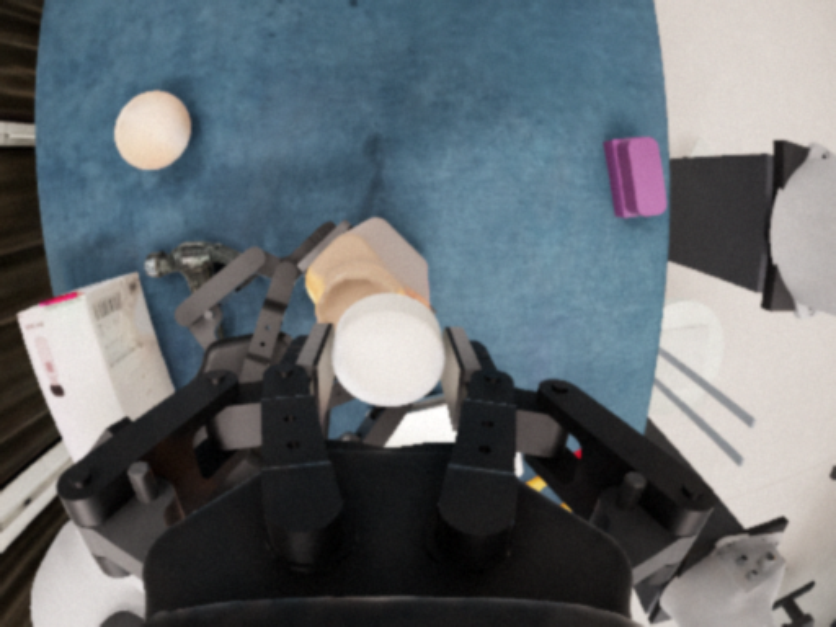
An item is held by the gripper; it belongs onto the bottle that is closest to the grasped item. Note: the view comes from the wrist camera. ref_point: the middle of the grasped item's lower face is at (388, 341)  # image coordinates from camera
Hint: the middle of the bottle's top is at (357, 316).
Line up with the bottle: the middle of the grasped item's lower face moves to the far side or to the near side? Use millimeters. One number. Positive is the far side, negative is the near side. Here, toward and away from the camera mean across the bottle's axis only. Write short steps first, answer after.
Leading end at (388, 341), bottle at (357, 316)
Gap along the axis ≈ 15.4 mm
Pushed straight on, it lands at (391, 328)
Its miss has a component of 0.3 px to the far side
Scale that way ≈ 2.29 px/mm
Offset = 0.3 / 2.29 = 0.1 mm
So: -0.1

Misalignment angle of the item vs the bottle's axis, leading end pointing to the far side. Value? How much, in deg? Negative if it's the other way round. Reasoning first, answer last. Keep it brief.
Leading end at (388, 341)
10 mm back along its center line: (388, 355)
If it were straight, that would be at (387, 350)
The difference has a component of 4.8 px to the far side
At about 2.58 px/mm, that's 4.8 / 2.58 = 1.9 mm
Its tail end leans asin(1.9 / 10) = 11° that way, so its leading end points to the near side
So: -11

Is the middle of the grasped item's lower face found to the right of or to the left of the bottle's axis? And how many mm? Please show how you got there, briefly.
Leading end at (388, 341), bottle at (357, 316)
Gap along the axis ≈ 15.4 mm
Pushed straight on, it lands at (391, 328)
Its miss has a component of 36.0 px right
Scale that way ≈ 2.41 px/mm
Offset = 36.0 / 2.41 = 14.9 mm
So: Right, 14.9 mm

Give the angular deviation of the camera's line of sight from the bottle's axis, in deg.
18°

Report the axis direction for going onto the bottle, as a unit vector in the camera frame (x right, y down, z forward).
[0.00, -0.28, 0.96]

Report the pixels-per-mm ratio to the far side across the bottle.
2.3
